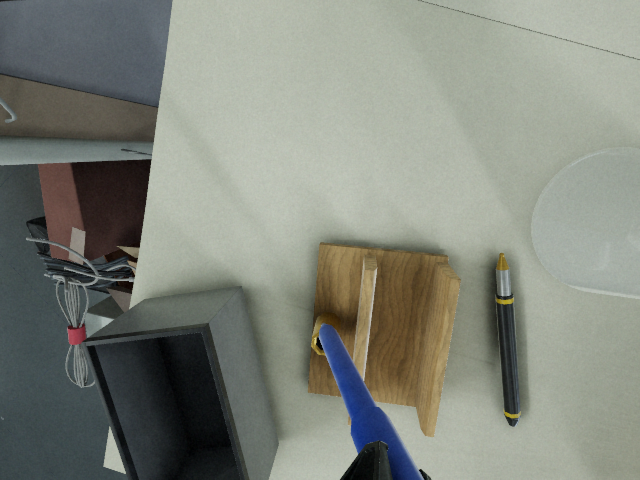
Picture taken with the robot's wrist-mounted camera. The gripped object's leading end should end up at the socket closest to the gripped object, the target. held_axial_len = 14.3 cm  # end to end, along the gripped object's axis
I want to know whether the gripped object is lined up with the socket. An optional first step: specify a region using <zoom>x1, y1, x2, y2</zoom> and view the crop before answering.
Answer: <zoom>270, 280, 380, 390</zoom>
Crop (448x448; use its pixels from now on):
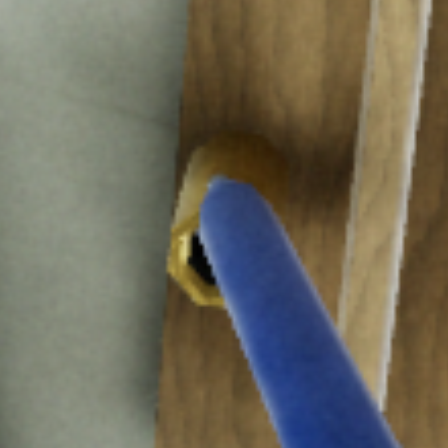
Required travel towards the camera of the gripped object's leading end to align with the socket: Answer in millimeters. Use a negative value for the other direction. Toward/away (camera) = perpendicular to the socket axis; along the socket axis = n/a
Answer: -14.1
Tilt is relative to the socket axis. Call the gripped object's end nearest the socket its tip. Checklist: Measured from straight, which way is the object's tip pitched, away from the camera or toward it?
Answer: The tip is pitched 8.1° away from the camera.
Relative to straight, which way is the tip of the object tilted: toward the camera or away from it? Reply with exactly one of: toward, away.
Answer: away
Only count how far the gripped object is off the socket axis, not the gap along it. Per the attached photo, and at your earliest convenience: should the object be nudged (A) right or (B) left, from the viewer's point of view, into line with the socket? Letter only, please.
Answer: A
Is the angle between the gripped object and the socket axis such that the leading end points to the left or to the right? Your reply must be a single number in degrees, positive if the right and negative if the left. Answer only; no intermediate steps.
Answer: -13.8
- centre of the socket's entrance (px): (224, 257)
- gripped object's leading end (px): (217, 181)
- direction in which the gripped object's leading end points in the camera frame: [-0.16, -0.14, 0.98]
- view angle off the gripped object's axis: 22.6°
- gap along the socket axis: 3.9 mm
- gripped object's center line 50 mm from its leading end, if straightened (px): (175, 372)
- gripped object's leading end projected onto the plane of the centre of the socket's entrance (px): (219, 170)
